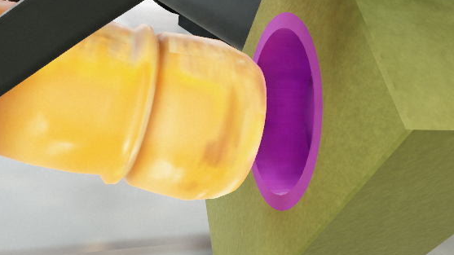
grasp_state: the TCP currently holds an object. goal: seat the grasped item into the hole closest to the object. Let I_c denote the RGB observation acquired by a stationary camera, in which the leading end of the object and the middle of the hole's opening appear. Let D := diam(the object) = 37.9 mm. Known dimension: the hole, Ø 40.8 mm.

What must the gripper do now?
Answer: Tilt the object's rear end 10.7° down in the image and 3.4° away from the camera, pivoting on its leading end. Shift the object 0.0043 m up in the image and 0.0017 m towards the camera. Then guide it straight in.
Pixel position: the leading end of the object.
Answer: (241, 128)
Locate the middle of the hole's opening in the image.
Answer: (277, 111)
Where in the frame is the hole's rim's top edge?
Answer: (278, 28)
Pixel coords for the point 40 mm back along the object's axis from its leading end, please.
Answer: (68, 90)
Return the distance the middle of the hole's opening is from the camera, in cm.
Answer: 12.3 cm
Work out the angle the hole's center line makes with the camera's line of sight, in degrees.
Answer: 67.8°
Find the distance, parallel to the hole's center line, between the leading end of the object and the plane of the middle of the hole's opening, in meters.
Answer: 0.0086 m
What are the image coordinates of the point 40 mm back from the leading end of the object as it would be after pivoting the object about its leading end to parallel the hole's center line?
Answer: (63, 125)
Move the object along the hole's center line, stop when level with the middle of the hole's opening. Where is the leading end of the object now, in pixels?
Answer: (274, 128)
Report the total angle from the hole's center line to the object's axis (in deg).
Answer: 11.2°
